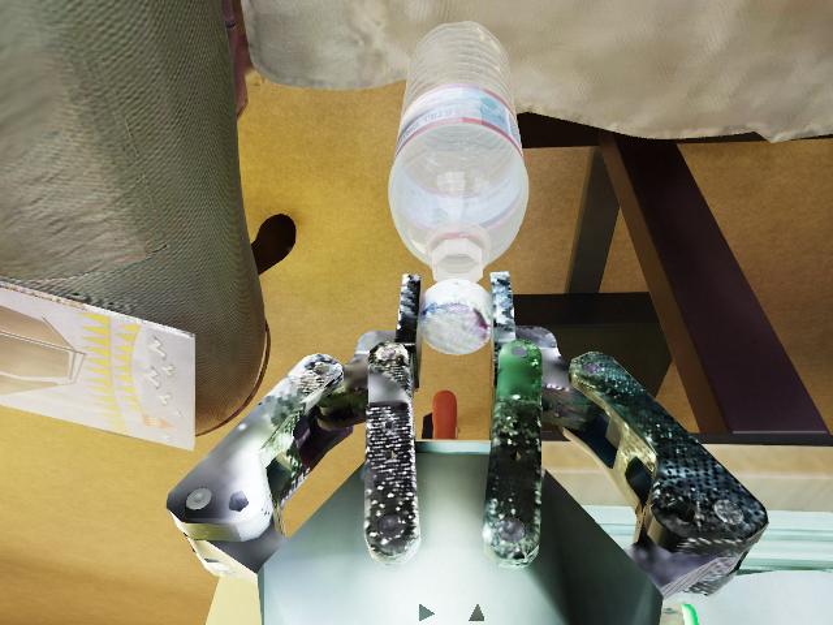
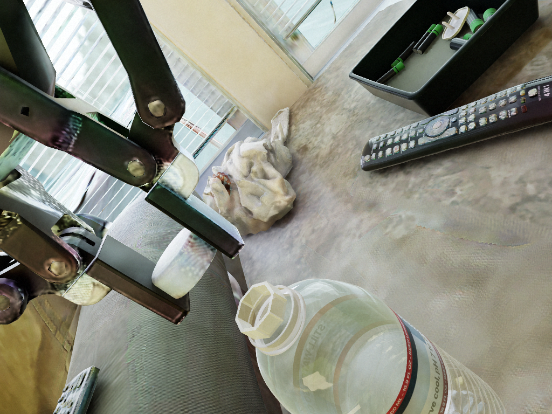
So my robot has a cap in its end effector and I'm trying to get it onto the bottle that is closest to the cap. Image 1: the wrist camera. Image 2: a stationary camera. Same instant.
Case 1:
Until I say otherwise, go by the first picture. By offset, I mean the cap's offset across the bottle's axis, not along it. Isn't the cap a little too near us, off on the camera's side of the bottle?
Yes
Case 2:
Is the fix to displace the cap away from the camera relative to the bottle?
Yes
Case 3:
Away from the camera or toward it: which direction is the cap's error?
Toward the camera.
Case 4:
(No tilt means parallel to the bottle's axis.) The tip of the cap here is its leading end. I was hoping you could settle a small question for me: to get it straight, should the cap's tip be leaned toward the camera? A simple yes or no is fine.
Yes
